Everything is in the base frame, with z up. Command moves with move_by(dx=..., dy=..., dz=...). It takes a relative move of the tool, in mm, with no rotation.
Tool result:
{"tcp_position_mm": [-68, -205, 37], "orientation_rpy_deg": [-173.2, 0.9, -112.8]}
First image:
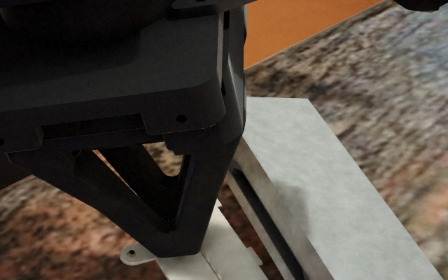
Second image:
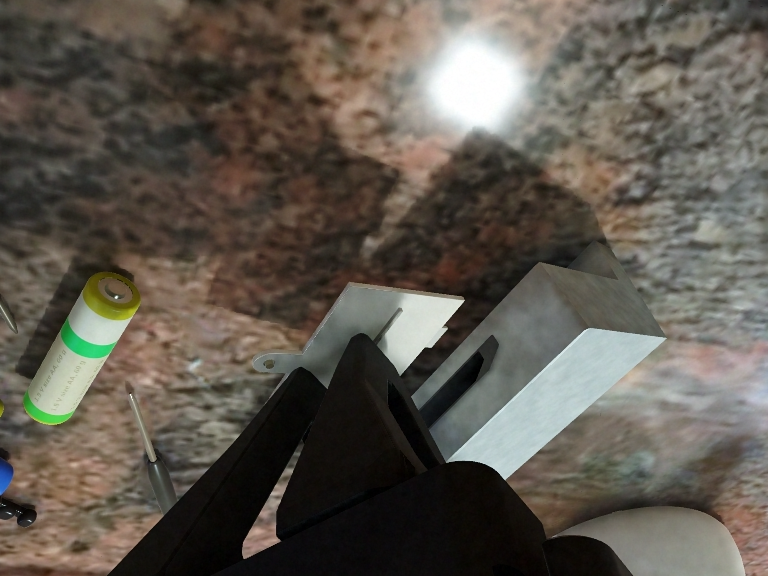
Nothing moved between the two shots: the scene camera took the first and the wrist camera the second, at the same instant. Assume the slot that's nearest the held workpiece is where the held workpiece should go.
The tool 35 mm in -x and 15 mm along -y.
move_by(dx=-35, dy=-15, dz=0)
